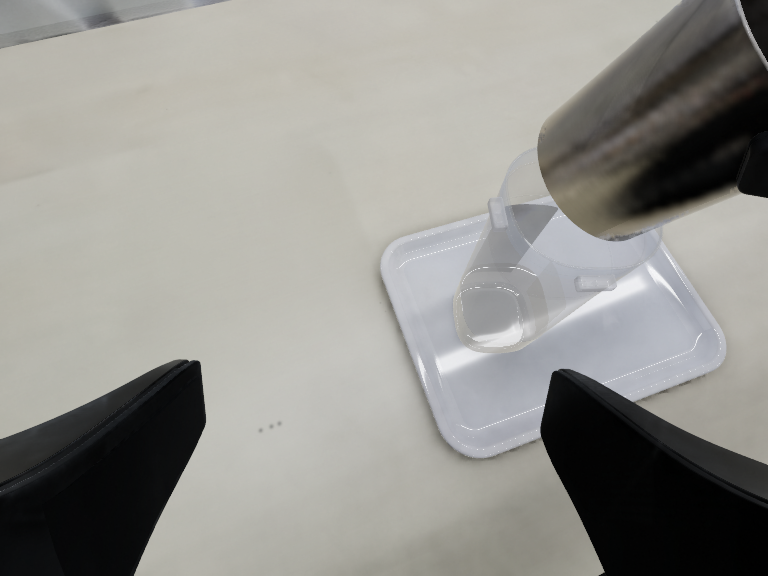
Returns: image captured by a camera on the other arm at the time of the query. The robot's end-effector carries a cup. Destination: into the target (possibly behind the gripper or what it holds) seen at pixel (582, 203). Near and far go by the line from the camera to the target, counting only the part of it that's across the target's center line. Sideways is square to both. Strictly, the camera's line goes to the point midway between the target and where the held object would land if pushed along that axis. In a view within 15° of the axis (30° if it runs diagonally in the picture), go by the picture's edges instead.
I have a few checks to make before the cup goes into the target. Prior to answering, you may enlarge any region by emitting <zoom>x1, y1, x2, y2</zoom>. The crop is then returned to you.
<zoom>388, 0, 768, 380</zoom>
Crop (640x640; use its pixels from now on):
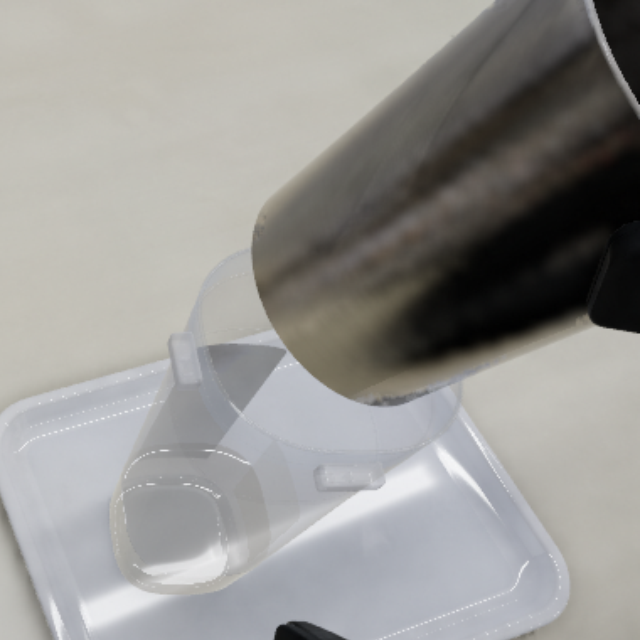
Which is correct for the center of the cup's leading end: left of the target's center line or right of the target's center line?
Left
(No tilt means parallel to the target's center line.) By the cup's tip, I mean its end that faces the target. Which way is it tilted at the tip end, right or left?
left
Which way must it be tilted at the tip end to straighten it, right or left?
right
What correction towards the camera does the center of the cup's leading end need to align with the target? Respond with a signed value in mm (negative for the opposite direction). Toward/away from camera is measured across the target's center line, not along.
3.5
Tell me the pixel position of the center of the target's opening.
[326, 342]
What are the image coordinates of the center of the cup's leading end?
[353, 288]
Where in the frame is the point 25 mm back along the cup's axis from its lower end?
[435, 238]
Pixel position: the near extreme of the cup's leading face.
[299, 363]
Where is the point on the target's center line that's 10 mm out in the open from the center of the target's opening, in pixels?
[343, 322]
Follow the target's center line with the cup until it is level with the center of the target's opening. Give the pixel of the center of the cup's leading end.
[322, 329]
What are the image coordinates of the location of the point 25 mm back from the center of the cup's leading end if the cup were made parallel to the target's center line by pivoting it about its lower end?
[405, 222]
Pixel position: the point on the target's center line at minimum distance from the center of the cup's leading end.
[359, 303]
